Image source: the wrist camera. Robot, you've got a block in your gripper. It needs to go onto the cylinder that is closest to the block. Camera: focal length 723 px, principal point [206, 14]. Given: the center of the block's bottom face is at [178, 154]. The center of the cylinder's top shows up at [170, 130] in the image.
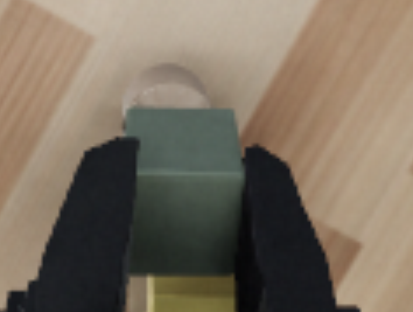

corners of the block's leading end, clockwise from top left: [126, 104], [236, 107], [227, 201], [124, 199]
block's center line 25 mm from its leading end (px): [180, 220]
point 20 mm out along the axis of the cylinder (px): [174, 152]
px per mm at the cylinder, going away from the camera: 3.3
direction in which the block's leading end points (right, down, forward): [-0.05, -0.40, 0.92]
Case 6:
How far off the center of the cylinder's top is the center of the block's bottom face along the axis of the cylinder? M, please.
Unclear from this far: probably 0.020 to 0.043 m. A closer look would settle it.
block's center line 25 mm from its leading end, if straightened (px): [186, 192]
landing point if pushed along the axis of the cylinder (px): [171, 119]
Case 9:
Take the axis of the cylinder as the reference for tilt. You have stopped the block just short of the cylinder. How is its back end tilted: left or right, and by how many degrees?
Left, 6°
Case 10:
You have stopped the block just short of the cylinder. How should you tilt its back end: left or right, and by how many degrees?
Right, 6°
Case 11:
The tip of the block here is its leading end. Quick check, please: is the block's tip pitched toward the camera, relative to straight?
Yes
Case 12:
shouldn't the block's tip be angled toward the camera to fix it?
no
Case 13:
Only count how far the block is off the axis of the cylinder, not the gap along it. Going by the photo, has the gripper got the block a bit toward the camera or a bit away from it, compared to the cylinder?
A bit toward the camera, 3 mm.
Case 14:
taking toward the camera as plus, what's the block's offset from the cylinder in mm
+3 mm
